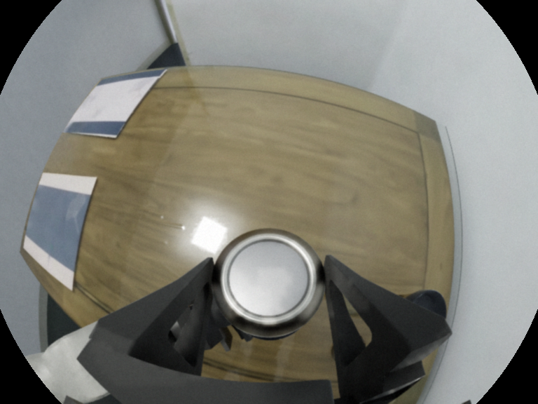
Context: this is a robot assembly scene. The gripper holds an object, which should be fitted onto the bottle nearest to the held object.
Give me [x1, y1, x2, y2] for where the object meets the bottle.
[170, 140, 380, 350]
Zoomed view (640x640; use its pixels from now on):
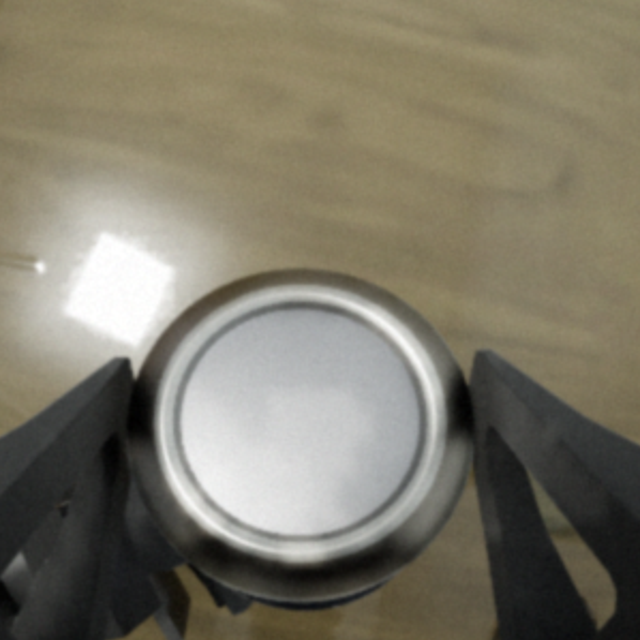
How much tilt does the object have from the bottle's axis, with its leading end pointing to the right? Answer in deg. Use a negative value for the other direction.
0
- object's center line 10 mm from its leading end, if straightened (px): (299, 436)
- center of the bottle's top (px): (304, 493)
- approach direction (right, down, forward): [0.01, 0.32, 0.95]
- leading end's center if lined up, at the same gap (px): (303, 515)
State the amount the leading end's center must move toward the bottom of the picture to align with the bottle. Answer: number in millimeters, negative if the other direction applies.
16
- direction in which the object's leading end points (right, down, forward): [0.00, 0.58, 0.82]
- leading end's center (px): (300, 432)
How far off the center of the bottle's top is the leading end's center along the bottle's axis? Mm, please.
Unclear from nearly end-on: probably 14 to 29 mm. A side view would help.
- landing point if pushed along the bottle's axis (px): (301, 424)
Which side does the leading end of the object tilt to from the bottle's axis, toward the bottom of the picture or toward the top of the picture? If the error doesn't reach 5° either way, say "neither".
down
